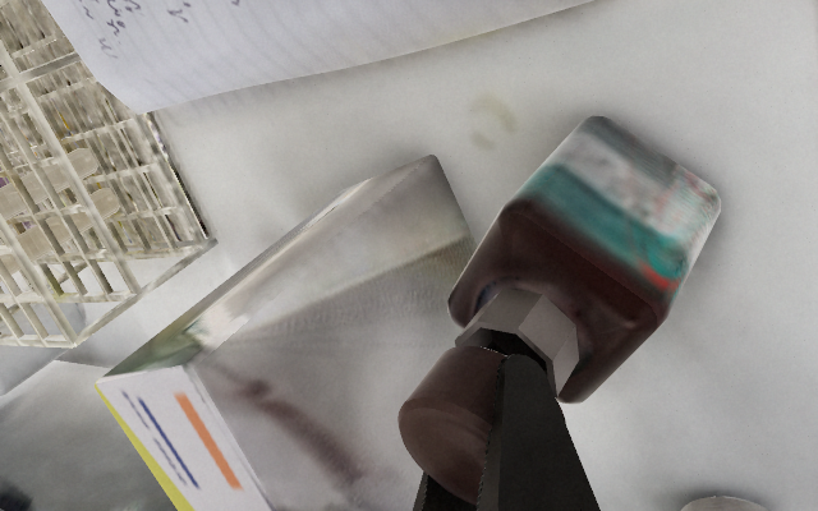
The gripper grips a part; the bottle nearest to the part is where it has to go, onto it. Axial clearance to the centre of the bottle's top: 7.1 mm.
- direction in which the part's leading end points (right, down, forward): [0.54, -0.58, 0.62]

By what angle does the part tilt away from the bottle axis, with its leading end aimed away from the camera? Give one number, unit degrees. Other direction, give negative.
-5.8

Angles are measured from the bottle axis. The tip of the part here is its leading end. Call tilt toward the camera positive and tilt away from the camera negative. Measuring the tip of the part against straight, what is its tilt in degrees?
+5.8°

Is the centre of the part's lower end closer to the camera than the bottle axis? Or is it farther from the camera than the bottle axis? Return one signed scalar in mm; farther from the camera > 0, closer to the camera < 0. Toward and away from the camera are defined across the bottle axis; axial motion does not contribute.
0
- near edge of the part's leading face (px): [524, 363]
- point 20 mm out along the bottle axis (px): [456, 437]
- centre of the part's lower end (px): [499, 399]
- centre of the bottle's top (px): [504, 367]
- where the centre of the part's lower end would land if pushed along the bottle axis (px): [515, 375]
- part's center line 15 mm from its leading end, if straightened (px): [461, 454]
